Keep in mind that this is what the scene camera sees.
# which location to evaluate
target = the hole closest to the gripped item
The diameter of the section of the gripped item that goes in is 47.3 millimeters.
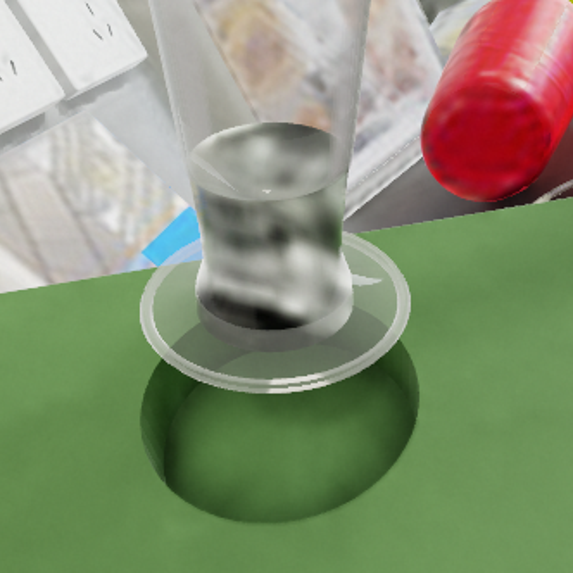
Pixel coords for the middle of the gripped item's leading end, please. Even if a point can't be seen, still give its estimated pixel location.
(274, 301)
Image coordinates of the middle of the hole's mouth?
(276, 396)
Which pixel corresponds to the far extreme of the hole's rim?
(253, 298)
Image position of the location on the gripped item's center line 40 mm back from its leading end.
(263, 67)
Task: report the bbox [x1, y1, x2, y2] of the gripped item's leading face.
[141, 228, 409, 395]
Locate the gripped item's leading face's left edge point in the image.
(140, 318)
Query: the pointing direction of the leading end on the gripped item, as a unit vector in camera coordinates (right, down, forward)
[0.04, 0.69, 0.72]
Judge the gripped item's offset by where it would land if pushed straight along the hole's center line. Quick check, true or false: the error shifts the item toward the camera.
False
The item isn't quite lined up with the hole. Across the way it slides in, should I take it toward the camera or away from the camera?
toward
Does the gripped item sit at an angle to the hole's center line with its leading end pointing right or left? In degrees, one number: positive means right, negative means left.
-8
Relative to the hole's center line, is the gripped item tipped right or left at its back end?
Right
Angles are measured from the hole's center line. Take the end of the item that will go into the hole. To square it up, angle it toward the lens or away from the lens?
Away from the lens
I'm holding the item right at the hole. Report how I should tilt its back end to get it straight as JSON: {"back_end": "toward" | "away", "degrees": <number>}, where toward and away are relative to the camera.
{"back_end": "toward", "degrees": 7}
